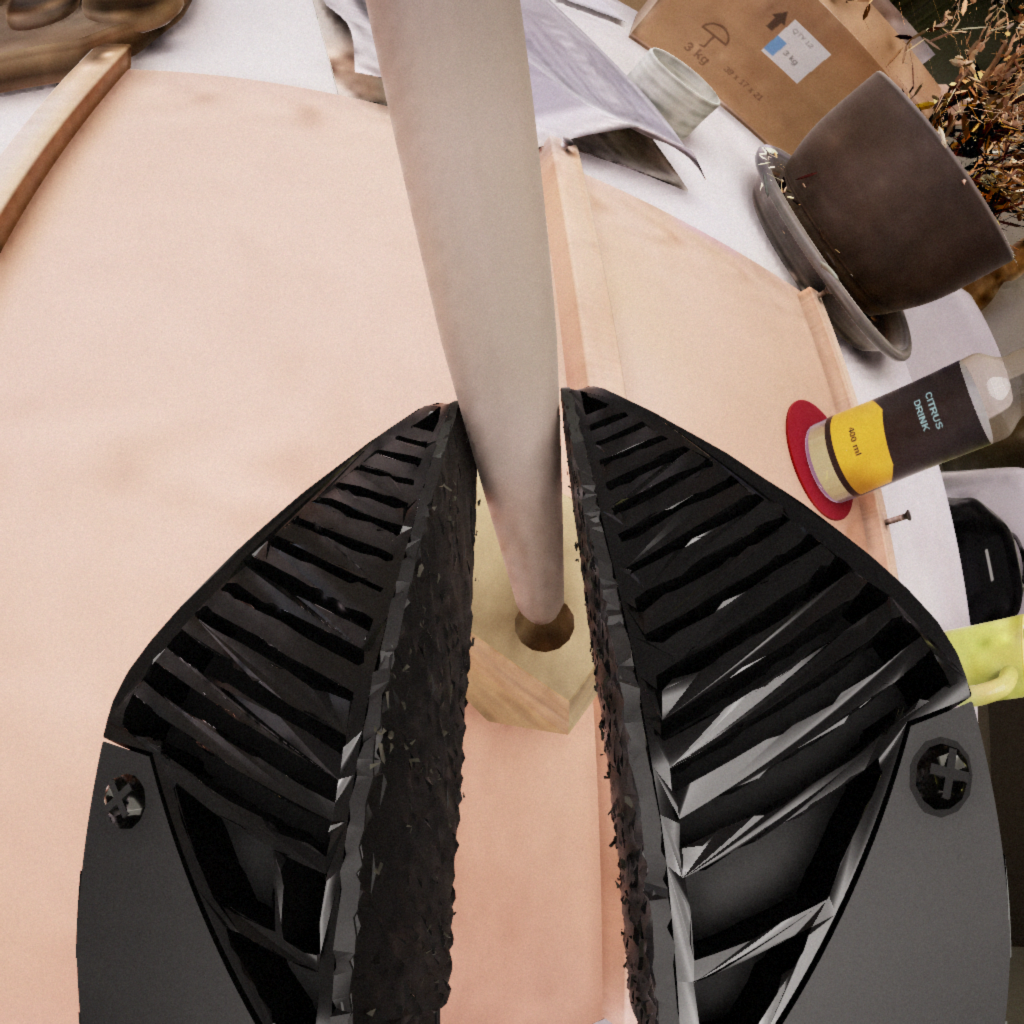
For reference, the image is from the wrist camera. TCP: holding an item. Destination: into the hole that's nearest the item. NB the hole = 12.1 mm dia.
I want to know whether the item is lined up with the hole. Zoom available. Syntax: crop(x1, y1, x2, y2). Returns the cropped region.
crop(430, 480, 670, 720)
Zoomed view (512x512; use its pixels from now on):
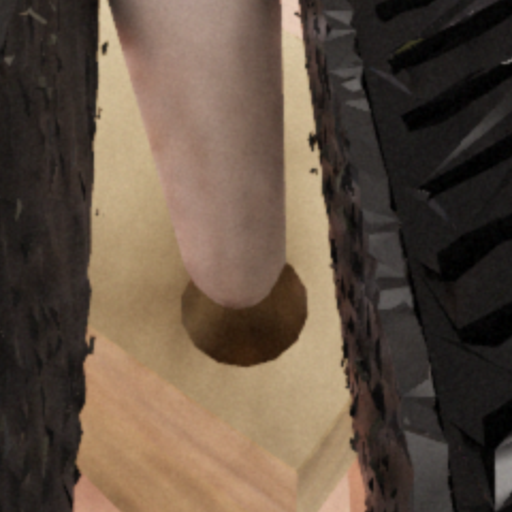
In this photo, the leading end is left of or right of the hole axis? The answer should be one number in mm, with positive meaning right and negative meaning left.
-0.2
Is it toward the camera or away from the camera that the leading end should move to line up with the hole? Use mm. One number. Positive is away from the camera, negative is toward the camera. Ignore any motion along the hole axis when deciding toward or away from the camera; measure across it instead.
-0.2
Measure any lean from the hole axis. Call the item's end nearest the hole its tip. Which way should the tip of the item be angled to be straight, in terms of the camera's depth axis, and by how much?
Away from the camera, 8°
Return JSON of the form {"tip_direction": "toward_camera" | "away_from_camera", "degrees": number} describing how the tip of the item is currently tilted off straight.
{"tip_direction": "toward_camera", "degrees": 8}
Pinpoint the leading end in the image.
(238, 278)
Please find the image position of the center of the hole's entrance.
(244, 306)
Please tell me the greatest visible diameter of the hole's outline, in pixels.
127 px
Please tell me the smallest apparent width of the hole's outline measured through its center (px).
117 px
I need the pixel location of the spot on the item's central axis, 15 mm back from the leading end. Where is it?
(224, 181)
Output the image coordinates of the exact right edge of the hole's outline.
(308, 298)
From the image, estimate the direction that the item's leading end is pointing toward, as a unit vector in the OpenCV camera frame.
[0.12, 0.65, 0.75]
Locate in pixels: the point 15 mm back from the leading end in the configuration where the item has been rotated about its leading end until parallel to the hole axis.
(230, 205)
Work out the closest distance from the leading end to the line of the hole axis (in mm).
0.3 mm
